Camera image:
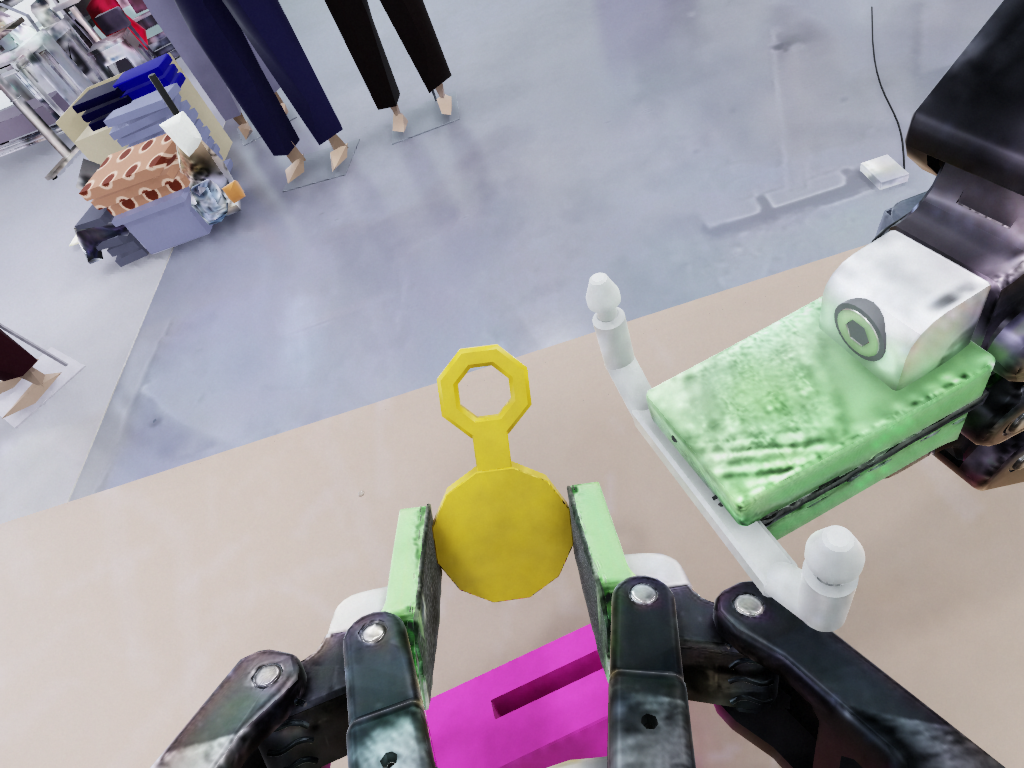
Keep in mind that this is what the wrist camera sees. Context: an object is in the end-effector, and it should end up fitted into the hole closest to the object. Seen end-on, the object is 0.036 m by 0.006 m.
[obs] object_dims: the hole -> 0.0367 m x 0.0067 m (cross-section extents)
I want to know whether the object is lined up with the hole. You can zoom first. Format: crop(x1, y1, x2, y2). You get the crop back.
crop(250, 268, 750, 768)
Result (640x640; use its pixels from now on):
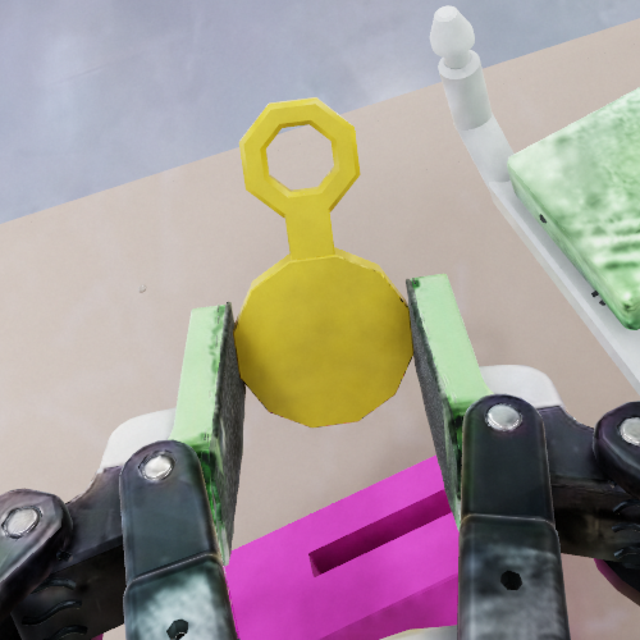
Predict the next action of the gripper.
Tilt the object's rear end 17° left and 11° closer to the camera, pivoting on its leading end. Turn it 7° counterclockwise, as seen from its rear end. Move the object 1 mm left. Then push it straight in.
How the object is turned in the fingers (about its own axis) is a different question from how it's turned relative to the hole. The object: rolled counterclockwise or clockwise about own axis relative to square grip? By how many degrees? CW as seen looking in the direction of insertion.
0°
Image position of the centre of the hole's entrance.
(384, 530)
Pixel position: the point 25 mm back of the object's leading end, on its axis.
(319, 305)
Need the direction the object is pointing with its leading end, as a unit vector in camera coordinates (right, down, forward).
[0.12, 0.98, 0.15]
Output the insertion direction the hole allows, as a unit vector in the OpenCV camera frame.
[0.34, 0.86, 0.39]
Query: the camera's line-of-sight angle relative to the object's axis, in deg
62
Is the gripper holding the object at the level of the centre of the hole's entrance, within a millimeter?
No
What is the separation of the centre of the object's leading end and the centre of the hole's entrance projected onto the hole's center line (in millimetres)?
35
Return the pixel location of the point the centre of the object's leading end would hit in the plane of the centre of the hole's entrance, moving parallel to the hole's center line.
(386, 527)
